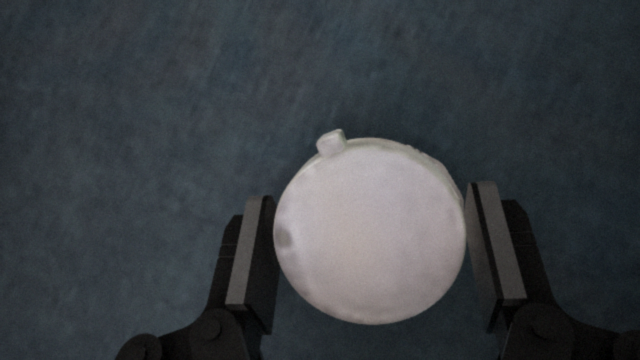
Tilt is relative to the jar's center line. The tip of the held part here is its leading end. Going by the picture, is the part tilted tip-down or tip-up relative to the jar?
tip-up
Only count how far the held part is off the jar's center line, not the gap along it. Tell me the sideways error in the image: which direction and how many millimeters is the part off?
Left, 6 mm
